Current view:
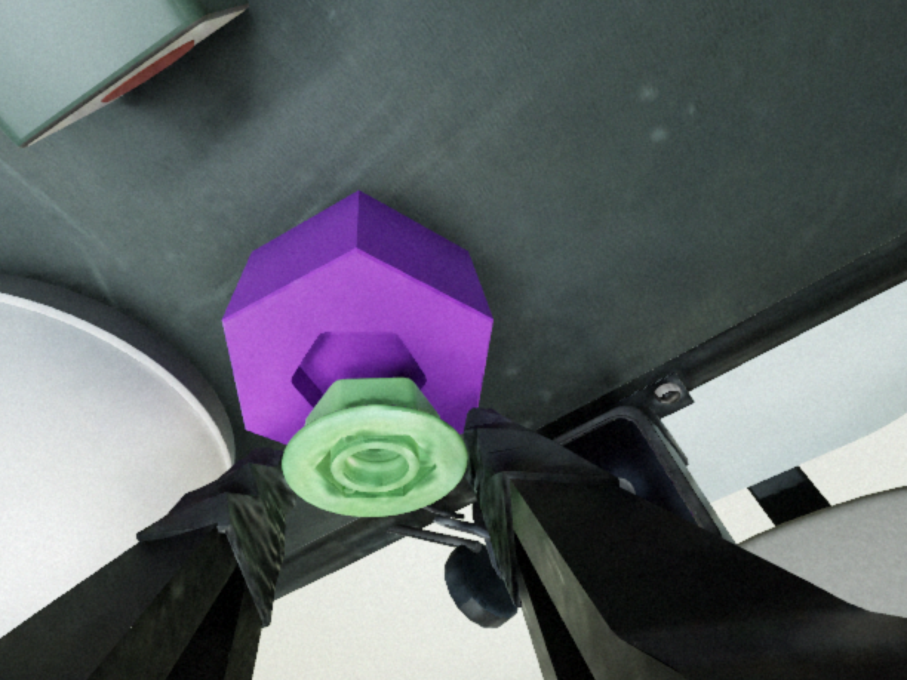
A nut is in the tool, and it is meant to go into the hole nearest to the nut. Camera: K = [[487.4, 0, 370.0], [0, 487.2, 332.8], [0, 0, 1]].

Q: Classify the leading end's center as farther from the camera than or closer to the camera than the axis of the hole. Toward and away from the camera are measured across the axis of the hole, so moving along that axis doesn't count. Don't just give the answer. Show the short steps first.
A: Leading end at (372, 416), hole at (358, 380)
Gap along the axis ≈ 10.3 mm
Pushed straight in, it lands at (372, 383)
Its miss has a component of 2.6 px farther from the camera
Scale that way ≈ 3.39 px/mm
Offset = 2.6 / 3.39 = 0.8 mm
So: farther

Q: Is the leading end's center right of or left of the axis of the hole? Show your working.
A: Leading end at (372, 416), hole at (358, 380)
Gap along the axis ≈ 10.3 mm
Pushed straight in, it lands at (372, 383)
Its miss has a component of 13.7 px right
Scale that way ≈ 4.49 px/mm
Offset = 13.7 / 4.49 = 3.1 mm
So: right

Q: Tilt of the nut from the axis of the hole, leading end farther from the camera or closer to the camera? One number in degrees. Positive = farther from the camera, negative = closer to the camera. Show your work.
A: Leading end at (372, 416)
10 mm back along its center line: (374, 458)
If it were straight, that would be at (373, 455)
The difference has a component of 3.3 px farther from the camera
At about 3.51 px/mm, that's 3.3 / 3.51 = 0.9 mm
Its rear end leans asin(0.9 / 10) = 5° that way, so its leading end points closer to the camera
So: -5

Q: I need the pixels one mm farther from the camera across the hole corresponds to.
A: 3.4

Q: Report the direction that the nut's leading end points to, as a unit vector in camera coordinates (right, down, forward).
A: [-0.04, -0.66, 0.75]

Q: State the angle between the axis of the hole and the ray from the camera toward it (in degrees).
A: 41 deg

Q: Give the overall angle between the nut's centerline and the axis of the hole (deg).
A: 6 deg
